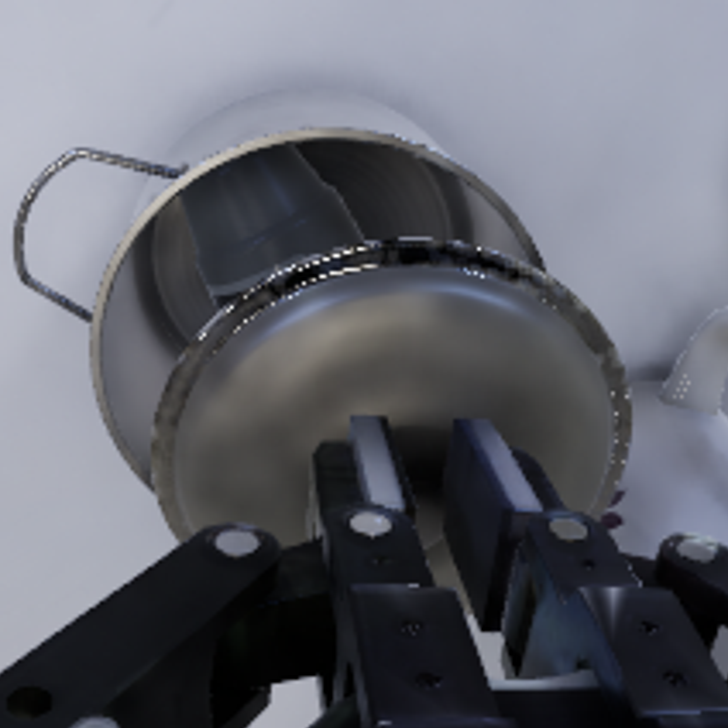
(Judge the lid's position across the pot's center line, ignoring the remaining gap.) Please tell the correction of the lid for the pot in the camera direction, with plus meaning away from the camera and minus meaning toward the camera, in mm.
-18.2 mm
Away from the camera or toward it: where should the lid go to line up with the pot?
Toward it
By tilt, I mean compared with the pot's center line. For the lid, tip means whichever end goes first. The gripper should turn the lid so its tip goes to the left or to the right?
So the tip goes to the left.
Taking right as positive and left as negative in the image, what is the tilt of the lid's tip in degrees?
2°
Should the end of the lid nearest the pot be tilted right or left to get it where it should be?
left
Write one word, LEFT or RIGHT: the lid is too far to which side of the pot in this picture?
RIGHT
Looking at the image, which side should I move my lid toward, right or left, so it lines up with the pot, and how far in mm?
Left, 8.4 mm
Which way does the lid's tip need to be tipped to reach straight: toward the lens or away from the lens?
Away from the lens, by 6°.
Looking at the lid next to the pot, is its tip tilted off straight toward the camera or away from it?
Its tip is tilted off toward the camera.
